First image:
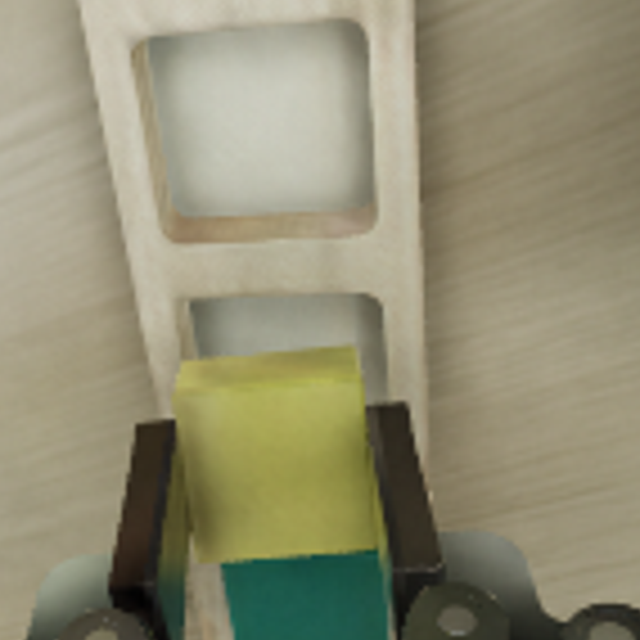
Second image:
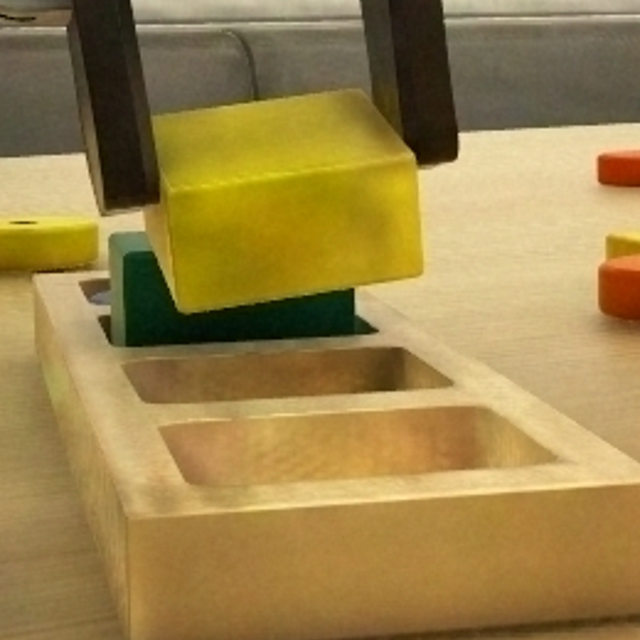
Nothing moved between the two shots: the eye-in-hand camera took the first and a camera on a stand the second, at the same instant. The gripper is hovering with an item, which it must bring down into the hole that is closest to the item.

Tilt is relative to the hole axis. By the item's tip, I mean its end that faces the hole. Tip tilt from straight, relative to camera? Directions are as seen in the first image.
14.6° away from the camera.
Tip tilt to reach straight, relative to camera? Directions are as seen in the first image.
14.6° toward the camera.
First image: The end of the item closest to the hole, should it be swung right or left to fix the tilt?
It should be swung right.
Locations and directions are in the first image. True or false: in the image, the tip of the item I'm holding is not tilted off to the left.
False
